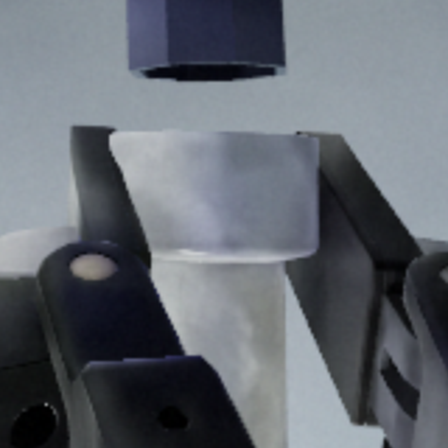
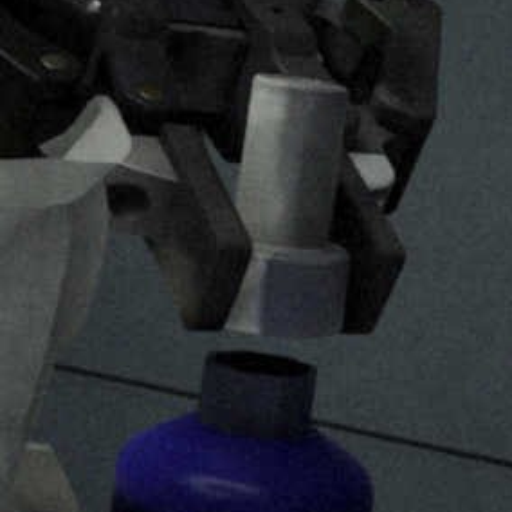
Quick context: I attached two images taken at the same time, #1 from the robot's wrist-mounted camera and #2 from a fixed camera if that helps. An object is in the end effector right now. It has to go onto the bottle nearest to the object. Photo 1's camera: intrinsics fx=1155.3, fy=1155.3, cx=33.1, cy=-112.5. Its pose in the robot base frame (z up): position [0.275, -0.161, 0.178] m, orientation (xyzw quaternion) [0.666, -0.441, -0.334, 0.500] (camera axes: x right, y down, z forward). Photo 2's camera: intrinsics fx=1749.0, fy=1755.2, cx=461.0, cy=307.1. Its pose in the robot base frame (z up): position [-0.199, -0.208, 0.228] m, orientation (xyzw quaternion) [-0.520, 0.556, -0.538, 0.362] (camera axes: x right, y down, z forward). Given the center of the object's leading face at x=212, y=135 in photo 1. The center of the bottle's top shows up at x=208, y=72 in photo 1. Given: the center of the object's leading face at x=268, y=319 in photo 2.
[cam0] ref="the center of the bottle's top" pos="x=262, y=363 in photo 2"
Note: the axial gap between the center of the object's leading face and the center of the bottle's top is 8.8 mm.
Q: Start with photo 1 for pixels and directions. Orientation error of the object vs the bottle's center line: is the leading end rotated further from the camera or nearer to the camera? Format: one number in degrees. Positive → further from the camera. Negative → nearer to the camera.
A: -2

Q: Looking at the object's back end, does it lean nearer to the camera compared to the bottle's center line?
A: no

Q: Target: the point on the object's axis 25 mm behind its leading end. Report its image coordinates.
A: x=215, y=327

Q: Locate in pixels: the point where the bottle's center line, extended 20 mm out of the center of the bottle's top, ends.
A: x=214, y=220

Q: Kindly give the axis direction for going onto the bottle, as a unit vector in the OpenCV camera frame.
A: [0.00, -0.96, 0.28]

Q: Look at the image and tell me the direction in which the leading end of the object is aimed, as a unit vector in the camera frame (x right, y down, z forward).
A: [0.02, -0.97, 0.24]

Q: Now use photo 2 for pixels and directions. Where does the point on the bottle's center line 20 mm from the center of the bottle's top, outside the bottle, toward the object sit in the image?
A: x=276, y=262

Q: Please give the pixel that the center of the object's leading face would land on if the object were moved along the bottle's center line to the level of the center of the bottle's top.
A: x=262, y=363

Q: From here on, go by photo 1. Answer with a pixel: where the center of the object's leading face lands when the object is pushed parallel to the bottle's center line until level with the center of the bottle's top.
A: x=210, y=72
